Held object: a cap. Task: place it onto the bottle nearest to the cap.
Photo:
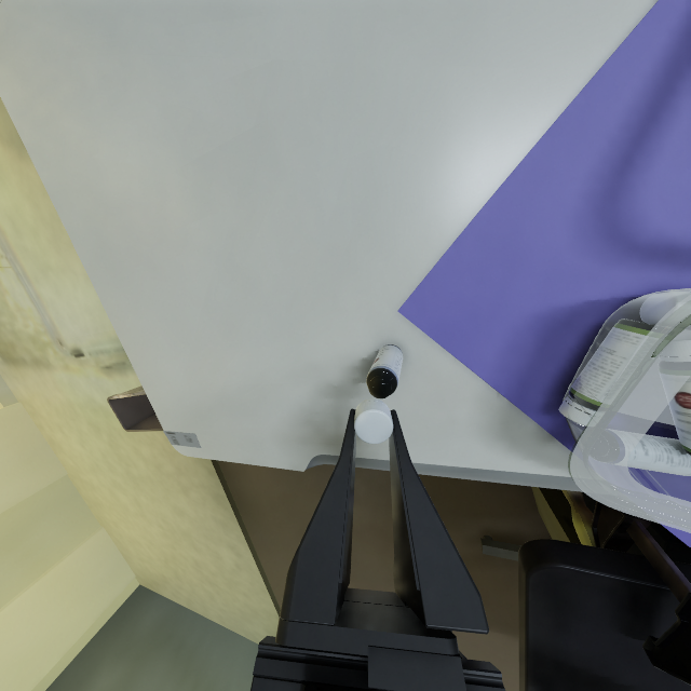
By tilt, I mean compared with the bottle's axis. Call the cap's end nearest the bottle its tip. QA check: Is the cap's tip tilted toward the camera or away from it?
The tip is tilted 9° away from the camera.

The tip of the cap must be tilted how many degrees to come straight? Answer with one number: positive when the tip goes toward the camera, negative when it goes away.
+9°

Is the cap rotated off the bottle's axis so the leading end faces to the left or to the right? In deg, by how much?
left, 12°

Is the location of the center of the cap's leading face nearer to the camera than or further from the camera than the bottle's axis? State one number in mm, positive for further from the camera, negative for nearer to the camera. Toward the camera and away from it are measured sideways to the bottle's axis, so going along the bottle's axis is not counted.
2.2

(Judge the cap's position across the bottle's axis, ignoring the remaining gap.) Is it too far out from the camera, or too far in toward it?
Too far out from the camera, 2.2 mm.
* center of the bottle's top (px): [379, 389]
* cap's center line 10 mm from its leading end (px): [373, 424]
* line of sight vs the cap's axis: 31°
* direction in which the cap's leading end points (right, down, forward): [0.08, -0.23, 0.97]
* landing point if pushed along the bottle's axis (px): [379, 391]
